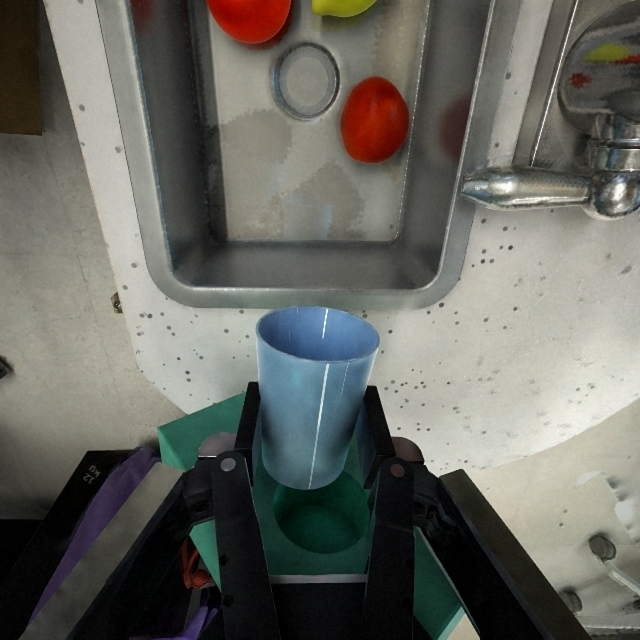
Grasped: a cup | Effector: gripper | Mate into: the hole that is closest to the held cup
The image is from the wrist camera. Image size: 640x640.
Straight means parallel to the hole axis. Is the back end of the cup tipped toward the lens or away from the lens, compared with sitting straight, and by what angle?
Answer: Away from the lens, 3.7°
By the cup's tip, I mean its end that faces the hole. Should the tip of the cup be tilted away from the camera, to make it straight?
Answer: Yes
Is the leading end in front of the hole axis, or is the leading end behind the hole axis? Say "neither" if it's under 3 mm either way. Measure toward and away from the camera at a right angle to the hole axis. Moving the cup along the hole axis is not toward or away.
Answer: behind
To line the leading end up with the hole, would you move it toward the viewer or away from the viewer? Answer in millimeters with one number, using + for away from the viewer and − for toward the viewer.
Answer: -12.5
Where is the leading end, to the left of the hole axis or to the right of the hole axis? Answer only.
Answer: left
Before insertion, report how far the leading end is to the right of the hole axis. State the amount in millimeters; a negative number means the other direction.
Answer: -11.5
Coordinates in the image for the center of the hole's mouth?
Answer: [322, 503]
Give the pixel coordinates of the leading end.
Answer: [303, 456]
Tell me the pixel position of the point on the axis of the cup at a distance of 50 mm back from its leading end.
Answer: [314, 364]
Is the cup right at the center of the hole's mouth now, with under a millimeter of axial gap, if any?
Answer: no
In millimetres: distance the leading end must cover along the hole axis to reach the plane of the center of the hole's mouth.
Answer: 13.4 mm
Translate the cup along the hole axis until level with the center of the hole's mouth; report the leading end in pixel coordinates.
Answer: [301, 476]
